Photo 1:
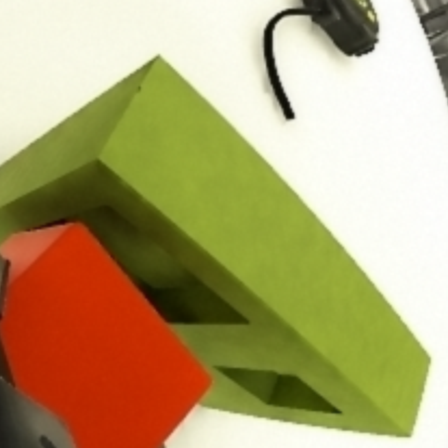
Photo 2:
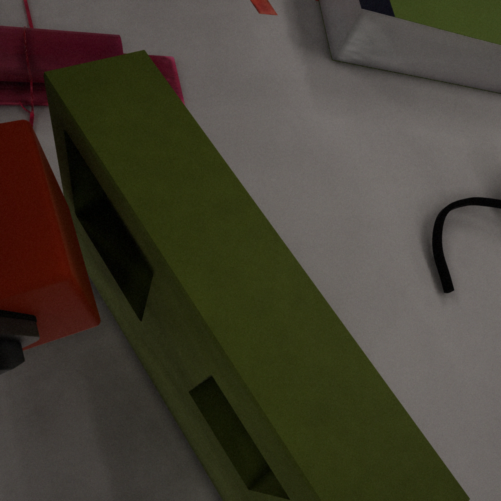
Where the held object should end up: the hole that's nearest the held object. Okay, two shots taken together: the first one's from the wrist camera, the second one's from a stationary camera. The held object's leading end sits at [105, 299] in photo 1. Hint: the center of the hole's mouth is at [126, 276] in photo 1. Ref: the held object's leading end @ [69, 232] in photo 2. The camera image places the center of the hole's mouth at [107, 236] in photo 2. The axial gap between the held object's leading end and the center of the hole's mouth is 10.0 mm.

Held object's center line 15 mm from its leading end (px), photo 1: [64, 342]
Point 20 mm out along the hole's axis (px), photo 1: [92, 341]
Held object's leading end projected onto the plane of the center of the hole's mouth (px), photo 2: [100, 219]
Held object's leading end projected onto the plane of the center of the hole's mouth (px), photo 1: [122, 266]
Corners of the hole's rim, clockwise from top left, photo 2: [63, 126], [154, 270], [141, 322], [75, 214]

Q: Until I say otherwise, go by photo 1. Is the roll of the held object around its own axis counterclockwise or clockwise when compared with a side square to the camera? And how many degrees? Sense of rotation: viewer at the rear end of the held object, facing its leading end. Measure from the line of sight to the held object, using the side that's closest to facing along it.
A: 21 degrees clockwise
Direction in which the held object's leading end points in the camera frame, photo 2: [0.91, -0.28, 0.30]
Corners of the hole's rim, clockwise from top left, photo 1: [16, 234], [106, 203], [253, 324], [138, 322]

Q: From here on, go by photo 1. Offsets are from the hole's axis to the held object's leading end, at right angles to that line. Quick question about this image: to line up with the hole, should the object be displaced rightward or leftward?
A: It should be displaced rightward.

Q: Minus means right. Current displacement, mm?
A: 2 mm

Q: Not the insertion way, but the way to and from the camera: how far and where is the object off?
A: 6 mm too close to the camera

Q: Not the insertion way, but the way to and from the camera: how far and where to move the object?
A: 6 mm farther from the camera
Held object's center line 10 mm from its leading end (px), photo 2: [35, 241]
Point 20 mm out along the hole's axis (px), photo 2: [45, 263]
